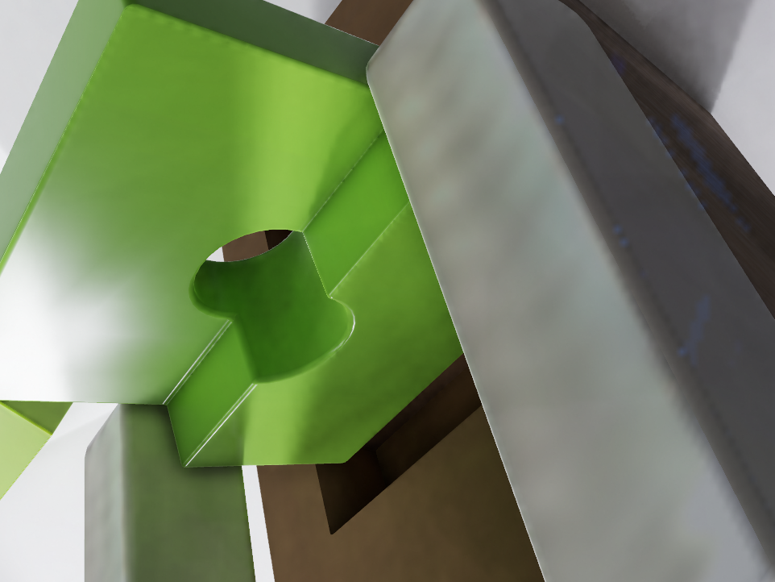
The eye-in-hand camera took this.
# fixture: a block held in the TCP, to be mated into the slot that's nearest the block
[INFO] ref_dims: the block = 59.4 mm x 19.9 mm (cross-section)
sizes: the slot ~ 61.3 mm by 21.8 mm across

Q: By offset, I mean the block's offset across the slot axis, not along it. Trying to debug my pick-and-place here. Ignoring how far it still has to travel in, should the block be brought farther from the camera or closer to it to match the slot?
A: Farther
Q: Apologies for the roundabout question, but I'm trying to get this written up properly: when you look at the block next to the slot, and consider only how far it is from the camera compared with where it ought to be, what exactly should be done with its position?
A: Move it farther from the camera
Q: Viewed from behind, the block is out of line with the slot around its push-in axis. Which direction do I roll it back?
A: Counterclockwise
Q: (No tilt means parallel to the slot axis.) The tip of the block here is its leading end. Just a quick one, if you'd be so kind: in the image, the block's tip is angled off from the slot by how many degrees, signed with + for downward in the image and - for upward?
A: -12°
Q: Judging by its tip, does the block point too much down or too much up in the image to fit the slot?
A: up
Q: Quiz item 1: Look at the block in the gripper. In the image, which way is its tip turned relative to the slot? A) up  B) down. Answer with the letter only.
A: A
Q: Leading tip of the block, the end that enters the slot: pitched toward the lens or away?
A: Away
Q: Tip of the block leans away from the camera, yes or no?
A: Yes
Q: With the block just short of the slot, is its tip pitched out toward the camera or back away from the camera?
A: Back away from the camera
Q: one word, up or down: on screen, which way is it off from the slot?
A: up
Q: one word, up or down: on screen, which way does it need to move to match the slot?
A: down
